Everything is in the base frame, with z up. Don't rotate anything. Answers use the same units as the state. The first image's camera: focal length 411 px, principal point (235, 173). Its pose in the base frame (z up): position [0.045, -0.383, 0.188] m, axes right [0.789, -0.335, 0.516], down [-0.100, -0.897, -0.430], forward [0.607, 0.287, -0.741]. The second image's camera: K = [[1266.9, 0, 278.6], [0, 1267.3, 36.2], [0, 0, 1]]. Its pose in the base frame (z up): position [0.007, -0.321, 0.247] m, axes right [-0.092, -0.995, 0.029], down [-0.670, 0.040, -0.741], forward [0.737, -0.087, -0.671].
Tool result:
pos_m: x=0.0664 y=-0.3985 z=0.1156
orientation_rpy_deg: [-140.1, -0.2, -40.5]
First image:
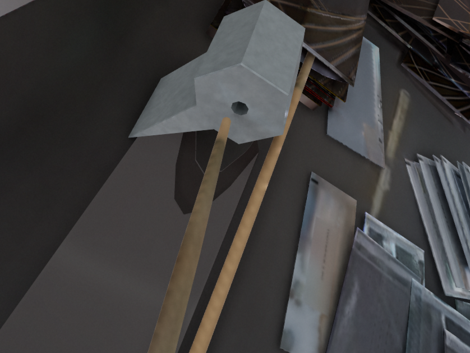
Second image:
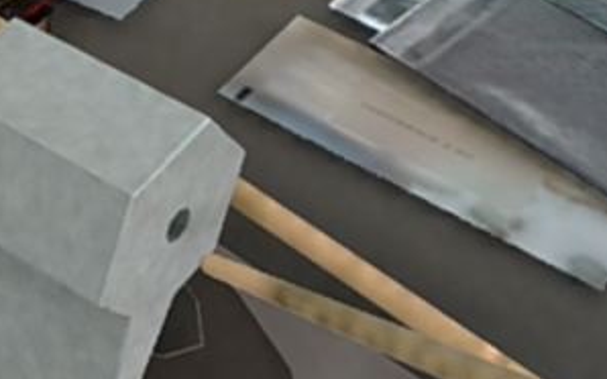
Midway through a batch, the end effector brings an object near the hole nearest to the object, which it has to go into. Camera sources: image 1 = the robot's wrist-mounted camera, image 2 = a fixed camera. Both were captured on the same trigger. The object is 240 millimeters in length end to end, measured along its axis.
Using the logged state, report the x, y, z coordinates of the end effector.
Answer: x=0.0664 y=-0.3985 z=0.1156
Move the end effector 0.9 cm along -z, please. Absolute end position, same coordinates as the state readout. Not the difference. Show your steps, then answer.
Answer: Now at x=0.0664 y=-0.3985 z=0.1156
Move by x=0.0000 y=0.0000 z=-0.0090
x: 0.0664 + 0.0000 = 0.0664
y: -0.3985 + 0.0000 = -0.3985
z: 0.1156 - 0.0090 = 0.1066
Answer: x=0.0664 y=-0.3985 z=0.1066
